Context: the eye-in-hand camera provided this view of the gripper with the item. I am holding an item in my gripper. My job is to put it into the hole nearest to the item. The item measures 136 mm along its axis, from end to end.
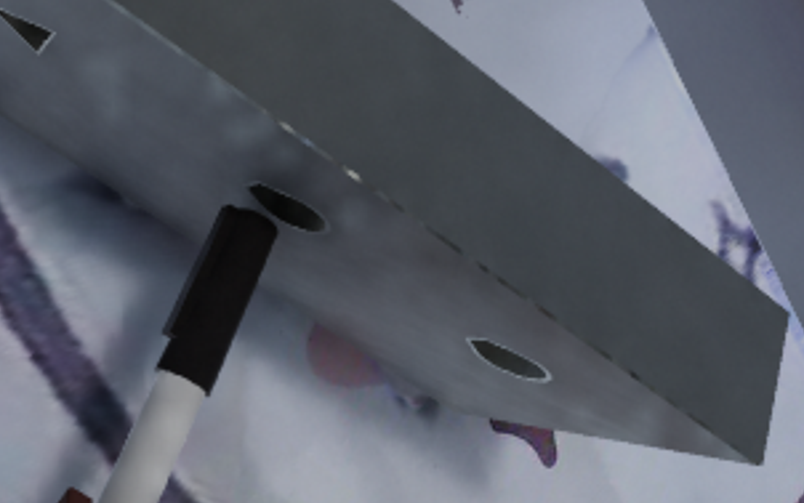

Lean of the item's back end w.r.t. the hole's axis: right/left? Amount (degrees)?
right, 2°
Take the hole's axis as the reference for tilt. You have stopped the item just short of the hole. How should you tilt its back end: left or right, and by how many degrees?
Left, 2°
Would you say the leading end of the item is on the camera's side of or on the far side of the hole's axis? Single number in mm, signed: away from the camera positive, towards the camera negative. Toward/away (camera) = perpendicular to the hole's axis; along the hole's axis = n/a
2.2
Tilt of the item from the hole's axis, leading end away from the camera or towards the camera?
away
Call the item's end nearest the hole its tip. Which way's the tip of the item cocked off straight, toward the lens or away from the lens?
Away
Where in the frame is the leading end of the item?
(252, 217)
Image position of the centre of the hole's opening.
(286, 208)
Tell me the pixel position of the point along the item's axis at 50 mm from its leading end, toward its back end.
(136, 470)
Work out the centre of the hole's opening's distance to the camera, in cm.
16.6 cm
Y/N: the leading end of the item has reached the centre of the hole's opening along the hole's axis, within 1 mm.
no
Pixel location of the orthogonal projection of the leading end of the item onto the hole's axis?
(278, 226)
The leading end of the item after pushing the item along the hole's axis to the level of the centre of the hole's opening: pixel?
(261, 199)
